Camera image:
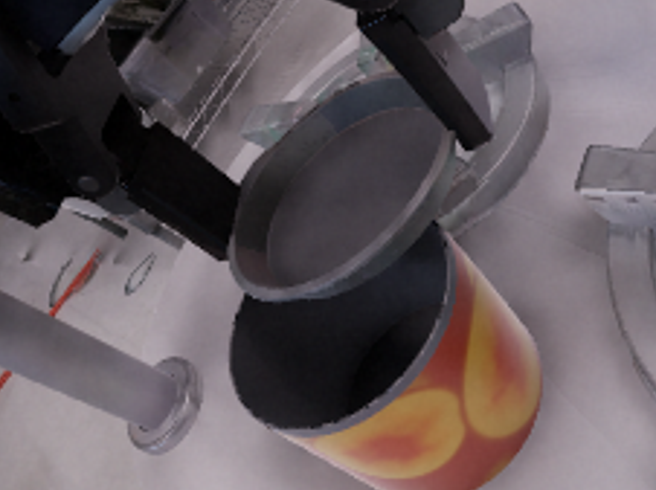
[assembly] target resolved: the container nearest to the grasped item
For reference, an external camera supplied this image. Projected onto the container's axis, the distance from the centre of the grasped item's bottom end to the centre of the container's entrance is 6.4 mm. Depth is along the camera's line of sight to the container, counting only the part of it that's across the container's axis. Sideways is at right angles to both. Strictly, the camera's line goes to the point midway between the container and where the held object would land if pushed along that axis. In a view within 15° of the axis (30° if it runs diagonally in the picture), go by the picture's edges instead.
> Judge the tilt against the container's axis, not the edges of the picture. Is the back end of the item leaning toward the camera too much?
No
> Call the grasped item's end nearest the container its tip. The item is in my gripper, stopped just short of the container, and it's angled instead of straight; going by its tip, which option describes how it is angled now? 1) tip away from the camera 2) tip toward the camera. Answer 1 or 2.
2
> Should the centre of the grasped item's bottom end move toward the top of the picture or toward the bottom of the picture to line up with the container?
down
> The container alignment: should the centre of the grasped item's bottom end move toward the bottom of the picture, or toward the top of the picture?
down
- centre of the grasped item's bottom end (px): [354, 197]
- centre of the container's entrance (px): [327, 304]
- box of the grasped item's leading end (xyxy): [266, 107, 459, 300]
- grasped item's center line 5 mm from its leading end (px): [340, 184]
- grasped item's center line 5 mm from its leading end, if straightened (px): [341, 184]
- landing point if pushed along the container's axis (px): [369, 212]
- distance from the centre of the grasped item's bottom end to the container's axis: 26 mm
